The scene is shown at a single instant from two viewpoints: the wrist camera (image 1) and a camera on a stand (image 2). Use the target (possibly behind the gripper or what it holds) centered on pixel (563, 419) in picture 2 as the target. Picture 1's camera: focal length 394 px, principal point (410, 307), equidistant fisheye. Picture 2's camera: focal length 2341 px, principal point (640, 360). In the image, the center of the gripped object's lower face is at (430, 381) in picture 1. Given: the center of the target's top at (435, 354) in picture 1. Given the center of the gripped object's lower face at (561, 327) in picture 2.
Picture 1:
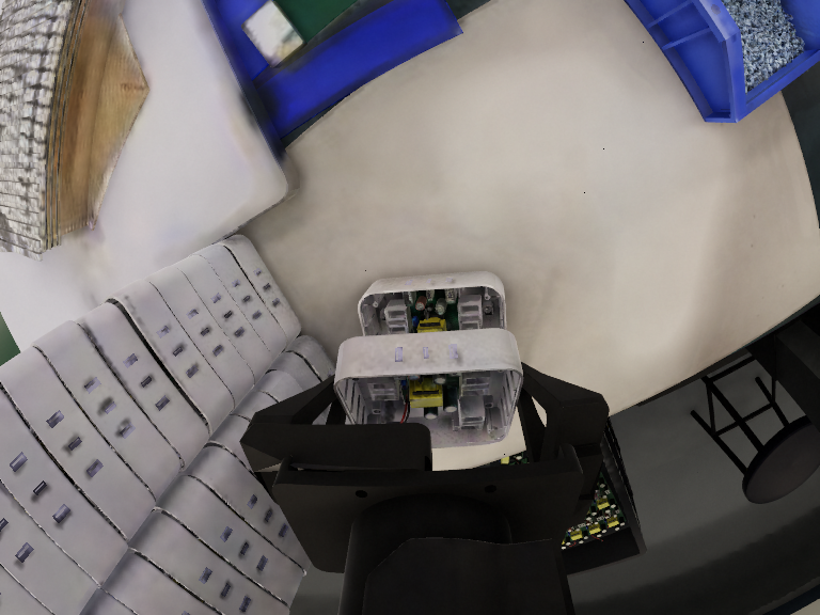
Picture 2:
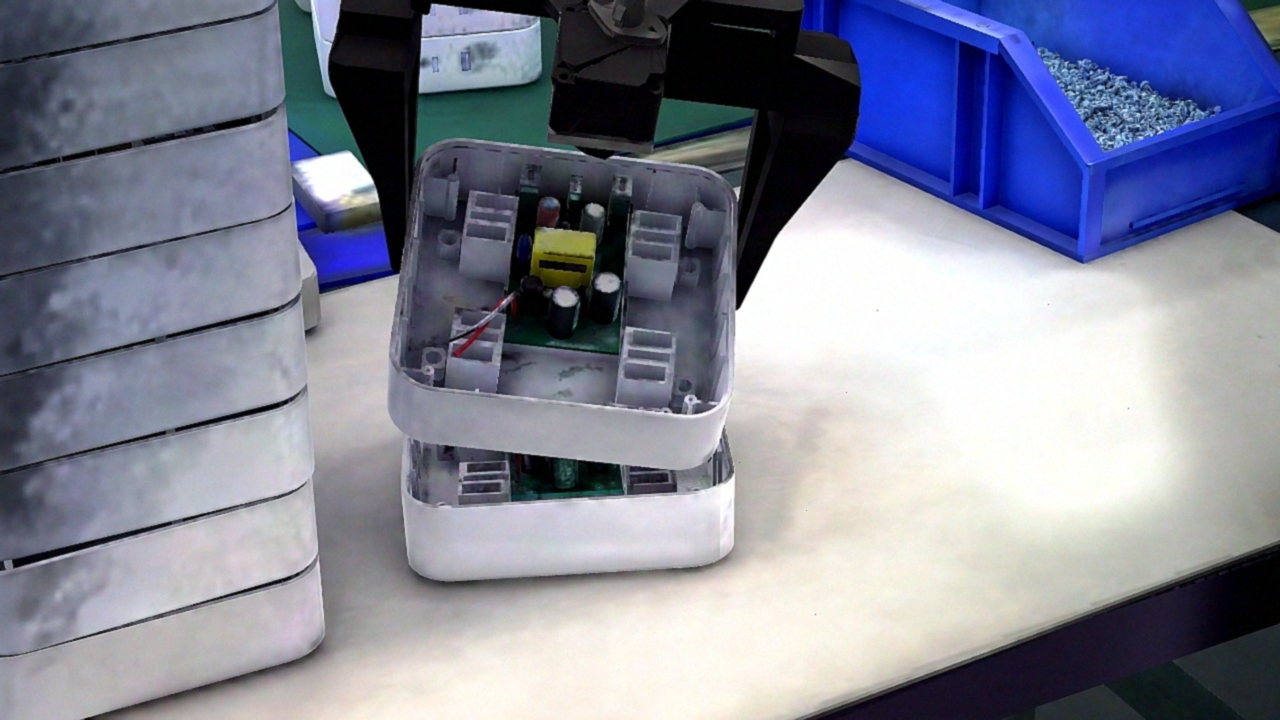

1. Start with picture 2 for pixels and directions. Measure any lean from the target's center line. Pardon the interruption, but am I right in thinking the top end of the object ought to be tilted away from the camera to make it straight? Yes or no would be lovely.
Yes
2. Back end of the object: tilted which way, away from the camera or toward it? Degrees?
Toward the camera, 24°
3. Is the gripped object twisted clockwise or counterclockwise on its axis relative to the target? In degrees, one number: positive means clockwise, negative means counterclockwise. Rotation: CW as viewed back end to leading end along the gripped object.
+6
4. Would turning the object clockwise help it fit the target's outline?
No.
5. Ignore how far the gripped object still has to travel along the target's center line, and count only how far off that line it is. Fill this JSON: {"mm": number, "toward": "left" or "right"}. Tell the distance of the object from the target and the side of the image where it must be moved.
{"mm": 0.9, "toward": "left"}
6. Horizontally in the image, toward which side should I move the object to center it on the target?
The left.
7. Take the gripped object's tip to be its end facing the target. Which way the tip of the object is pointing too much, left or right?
It points too much to the left.
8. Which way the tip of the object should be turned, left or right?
It should be turned to the right.
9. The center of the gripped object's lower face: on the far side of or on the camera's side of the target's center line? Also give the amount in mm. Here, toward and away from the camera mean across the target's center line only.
Far side, 0.2 mm
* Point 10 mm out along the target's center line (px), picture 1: (433, 363)
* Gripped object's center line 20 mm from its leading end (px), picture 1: (431, 411)
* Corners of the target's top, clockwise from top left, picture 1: (352, 292), (504, 281), (509, 409), (380, 411)
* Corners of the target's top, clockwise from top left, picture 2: (404, 354), (707, 337), (741, 492), (398, 512)
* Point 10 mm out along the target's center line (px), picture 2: (561, 389)
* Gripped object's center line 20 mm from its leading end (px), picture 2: (568, 282)
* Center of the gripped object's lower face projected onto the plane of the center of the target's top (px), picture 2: (565, 418)
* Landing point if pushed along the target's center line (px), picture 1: (437, 354)
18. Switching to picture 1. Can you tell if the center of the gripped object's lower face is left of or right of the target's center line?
Right
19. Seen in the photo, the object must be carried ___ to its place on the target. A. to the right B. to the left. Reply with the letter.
B
